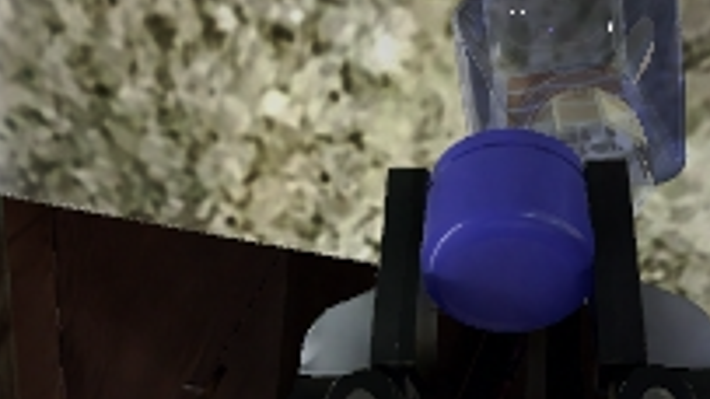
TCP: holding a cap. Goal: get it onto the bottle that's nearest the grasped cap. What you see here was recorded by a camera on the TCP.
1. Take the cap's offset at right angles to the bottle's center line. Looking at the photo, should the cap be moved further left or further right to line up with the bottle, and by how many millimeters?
Further right, 16.5 mm
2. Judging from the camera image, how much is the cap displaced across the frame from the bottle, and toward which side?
16.5 mm toward the left
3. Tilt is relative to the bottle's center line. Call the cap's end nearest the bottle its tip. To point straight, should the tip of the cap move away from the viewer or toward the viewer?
away
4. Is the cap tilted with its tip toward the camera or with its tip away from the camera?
It's tilted 16° with its tip toward the camera.
